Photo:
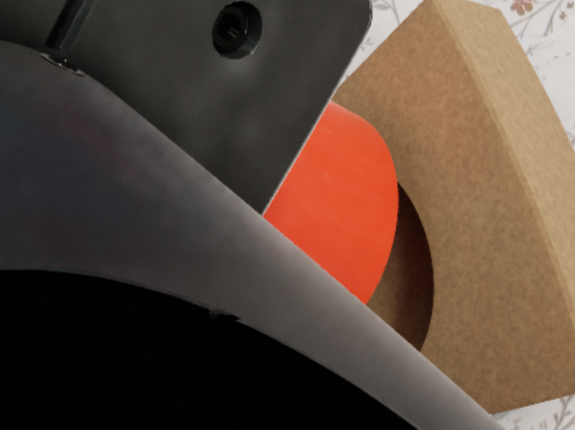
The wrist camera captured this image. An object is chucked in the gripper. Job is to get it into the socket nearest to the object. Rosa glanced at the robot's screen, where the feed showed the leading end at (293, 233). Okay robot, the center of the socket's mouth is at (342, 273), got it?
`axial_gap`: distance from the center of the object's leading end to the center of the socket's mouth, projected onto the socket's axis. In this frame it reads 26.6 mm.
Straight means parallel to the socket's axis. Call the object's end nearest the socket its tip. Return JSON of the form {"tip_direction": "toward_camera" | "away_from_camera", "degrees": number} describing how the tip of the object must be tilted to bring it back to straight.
{"tip_direction": "toward_camera", "degrees": 8}

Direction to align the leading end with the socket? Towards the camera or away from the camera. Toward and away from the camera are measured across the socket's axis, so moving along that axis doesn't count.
Away

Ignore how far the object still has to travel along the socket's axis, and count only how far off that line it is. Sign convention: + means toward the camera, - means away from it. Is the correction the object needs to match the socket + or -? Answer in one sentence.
The correction is -.

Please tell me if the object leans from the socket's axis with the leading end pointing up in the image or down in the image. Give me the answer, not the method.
Down

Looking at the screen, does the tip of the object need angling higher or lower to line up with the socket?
Higher

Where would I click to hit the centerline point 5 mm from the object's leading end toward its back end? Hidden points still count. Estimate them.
(281, 228)

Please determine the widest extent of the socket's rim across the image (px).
242 px

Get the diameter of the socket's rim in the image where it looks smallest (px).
157 px

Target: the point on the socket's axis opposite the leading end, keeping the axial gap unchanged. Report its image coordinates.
(280, 284)

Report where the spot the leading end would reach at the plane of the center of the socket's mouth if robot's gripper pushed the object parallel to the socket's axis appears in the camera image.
(356, 225)
